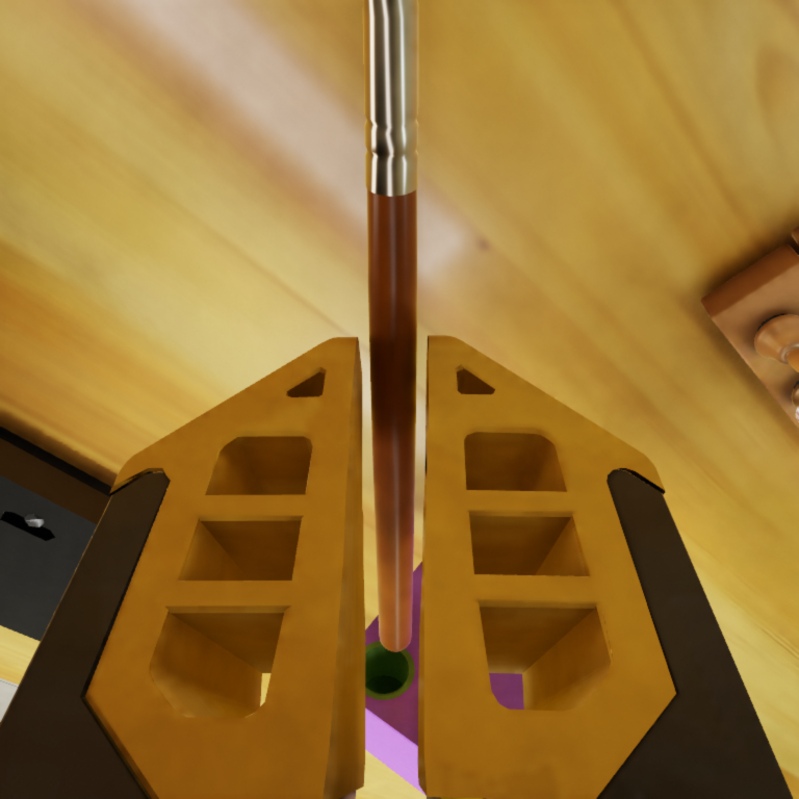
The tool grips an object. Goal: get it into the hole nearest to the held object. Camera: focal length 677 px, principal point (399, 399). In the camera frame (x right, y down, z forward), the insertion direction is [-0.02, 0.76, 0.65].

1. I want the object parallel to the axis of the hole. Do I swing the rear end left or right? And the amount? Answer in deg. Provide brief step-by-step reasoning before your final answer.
Leading end at (395, 640)
50 mm back along its center line: (394, 496)
If it were straight, that would be at (399, 492)
The difference has a component of 4.7 px left
At about 5.68 px/mm, that's 4.7 / 5.68 = 0.8 mm
Its rear end leans asin(0.8 / 50) = 1° that way, so its leading end points right
Answer: Right, 1°

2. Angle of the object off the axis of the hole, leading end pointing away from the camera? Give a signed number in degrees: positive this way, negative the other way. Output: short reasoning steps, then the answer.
If it were straight, the object would be seen about 30° from end-on
It's seen about 29° from end-on
Its rear end leans 30 - 29 = 1° closer to the camera, so its leading end points farther from the camera
Answer: 1

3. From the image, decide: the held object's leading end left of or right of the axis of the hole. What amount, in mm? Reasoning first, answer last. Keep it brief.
Leading end at (395, 640), hole at (383, 669)
Gap along the axis ≈ 9.7 mm
Pushed straight in, it lands at (395, 662)
Its miss has a component of 11.1 px right
Scale that way ≈ 4.29 px/mm
Offset = 11.1 / 4.29 = 2.6 mm
Answer: Right, 2.6 mm

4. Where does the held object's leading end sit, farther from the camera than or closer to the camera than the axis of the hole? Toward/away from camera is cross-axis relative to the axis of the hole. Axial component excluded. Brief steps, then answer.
Leading end at (395, 640), hole at (383, 669)
Gap along the axis ≈ 9.7 mm
Pushed straight in, it lands at (395, 662)
Its miss has a component of 6.9 px farther from the camera
Scale that way ≈ 4.08 px/mm
Offset = 6.9 / 4.08 = 1.7 mm
Answer: Farther
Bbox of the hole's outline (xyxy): [358, 645, 408, 694]
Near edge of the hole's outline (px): (383, 694)
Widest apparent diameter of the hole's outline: 50 px
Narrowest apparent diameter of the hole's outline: 48 px
